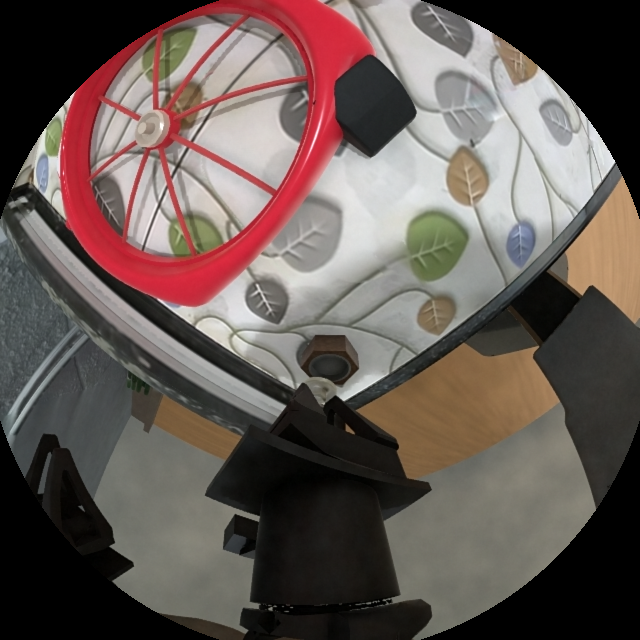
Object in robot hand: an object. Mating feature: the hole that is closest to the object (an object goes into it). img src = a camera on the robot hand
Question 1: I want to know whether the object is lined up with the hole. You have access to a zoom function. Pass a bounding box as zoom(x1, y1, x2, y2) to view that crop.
zoom(280, 320, 380, 420)
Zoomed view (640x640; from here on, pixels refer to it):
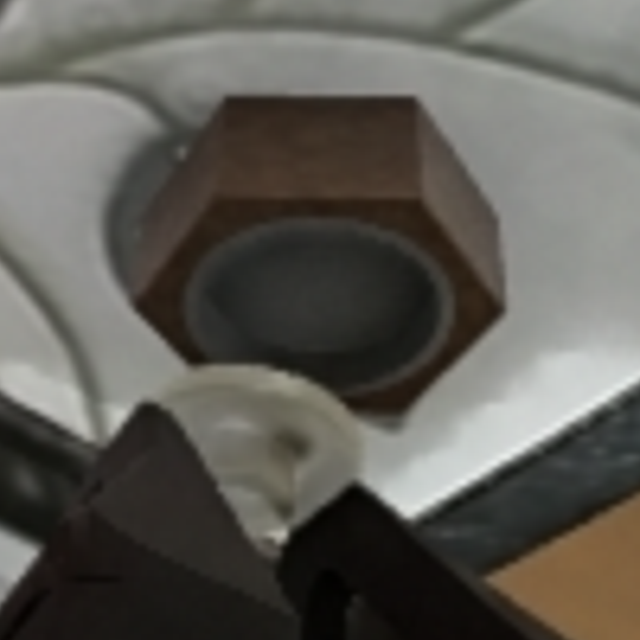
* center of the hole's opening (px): (318, 313)
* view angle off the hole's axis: 48°
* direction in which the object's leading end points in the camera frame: [0.14, -0.54, 0.83]
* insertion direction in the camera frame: [0.05, -0.59, 0.81]
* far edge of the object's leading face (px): (248, 508)

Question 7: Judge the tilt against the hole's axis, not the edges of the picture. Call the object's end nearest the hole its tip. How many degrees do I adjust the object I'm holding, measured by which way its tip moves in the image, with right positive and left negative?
-5°

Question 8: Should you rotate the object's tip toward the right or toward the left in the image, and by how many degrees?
Toward the left, 5°
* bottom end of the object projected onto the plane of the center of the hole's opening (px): (255, 369)

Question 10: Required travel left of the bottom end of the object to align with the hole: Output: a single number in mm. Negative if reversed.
-8.0

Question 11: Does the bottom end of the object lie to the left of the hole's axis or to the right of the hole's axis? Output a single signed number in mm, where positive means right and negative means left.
-8.0

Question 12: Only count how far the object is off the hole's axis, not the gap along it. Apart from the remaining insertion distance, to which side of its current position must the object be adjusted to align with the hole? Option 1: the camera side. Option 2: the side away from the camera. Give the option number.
1

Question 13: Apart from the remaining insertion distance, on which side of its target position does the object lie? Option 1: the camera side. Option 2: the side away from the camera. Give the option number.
2
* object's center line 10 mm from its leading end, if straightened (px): (246, 501)
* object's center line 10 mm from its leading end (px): (239, 498)
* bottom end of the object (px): (250, 438)
